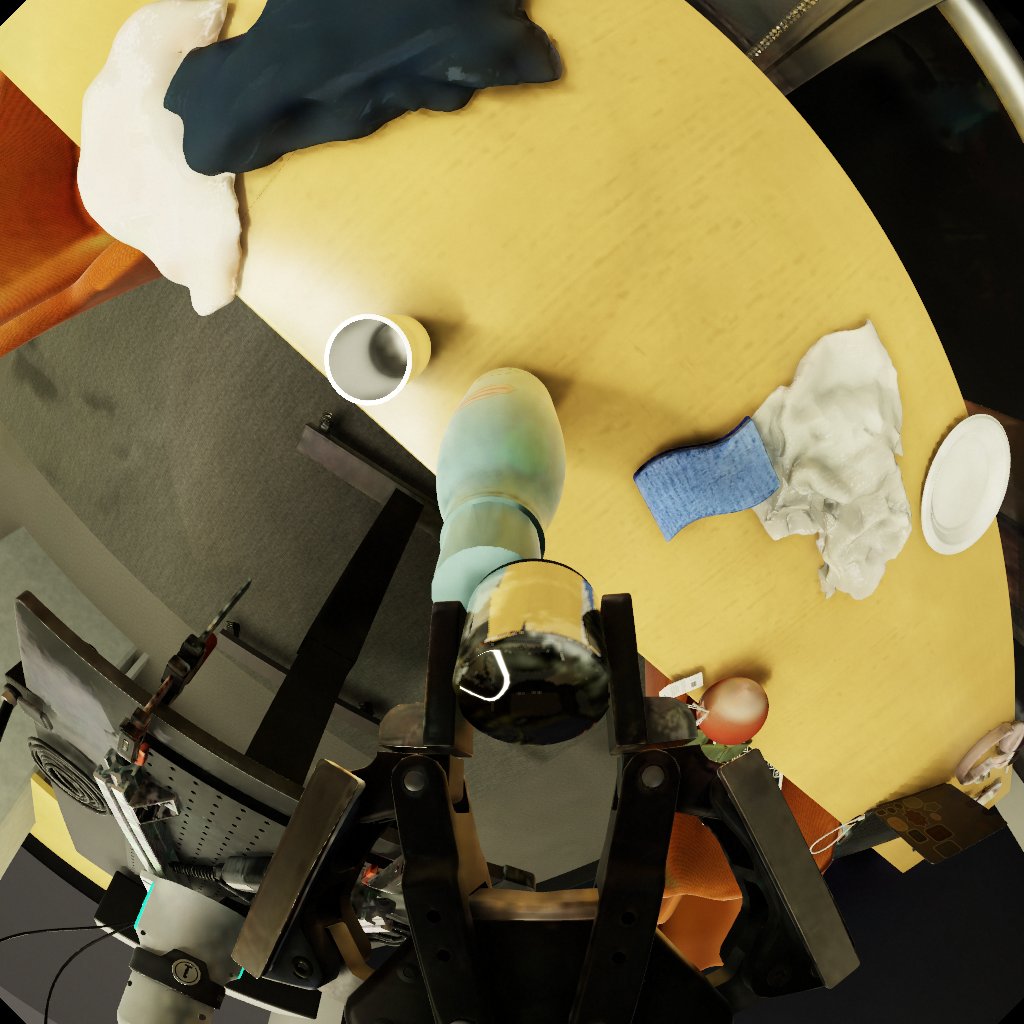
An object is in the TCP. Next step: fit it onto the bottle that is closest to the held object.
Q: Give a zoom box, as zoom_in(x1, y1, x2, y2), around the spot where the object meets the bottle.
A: zoom_in(370, 520, 720, 870)
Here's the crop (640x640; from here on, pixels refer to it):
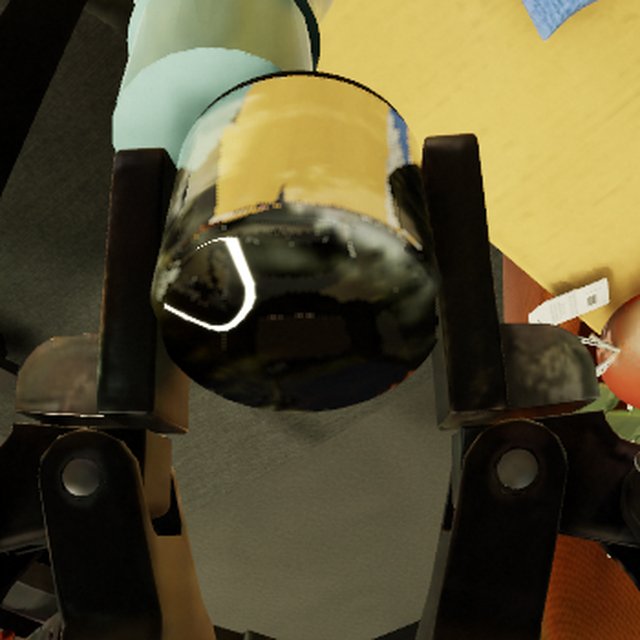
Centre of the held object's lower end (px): [300, 170]
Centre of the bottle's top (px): [215, 139]
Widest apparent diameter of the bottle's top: 207 px
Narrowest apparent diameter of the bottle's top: 171 px
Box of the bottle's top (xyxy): [111, 47, 318, 220]
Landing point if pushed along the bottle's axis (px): [300, 161]
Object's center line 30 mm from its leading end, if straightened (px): [305, 306]

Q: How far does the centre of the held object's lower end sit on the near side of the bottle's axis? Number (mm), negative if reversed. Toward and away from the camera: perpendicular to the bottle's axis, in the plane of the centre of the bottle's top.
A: -3.6

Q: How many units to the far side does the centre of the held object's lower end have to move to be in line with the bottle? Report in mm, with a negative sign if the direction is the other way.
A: -3.6
